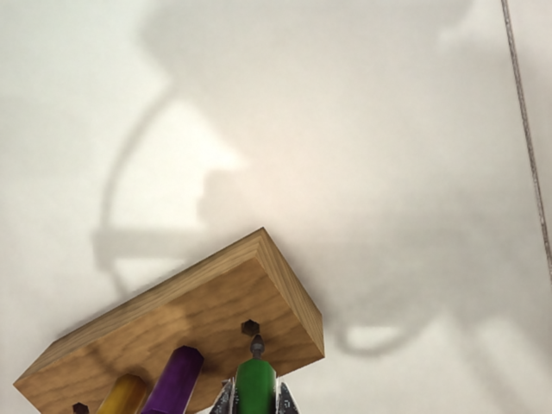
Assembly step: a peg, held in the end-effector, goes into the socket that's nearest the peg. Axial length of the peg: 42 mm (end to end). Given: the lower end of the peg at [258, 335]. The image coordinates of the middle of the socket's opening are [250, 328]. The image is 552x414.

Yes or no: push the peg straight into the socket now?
No. Tilt the peg's back end 5 degrees left, pivoting on its leading end. Shift the peg 3 mm left and 1 mm to the near side. Then guide it straight in.

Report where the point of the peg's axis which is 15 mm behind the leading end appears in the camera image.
[255, 371]

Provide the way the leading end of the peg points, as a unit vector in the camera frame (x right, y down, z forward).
[0.00, -0.36, 0.93]

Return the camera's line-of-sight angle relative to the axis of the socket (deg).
39 degrees

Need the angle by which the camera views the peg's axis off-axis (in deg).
40 degrees

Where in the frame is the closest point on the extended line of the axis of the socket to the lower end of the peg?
[250, 331]
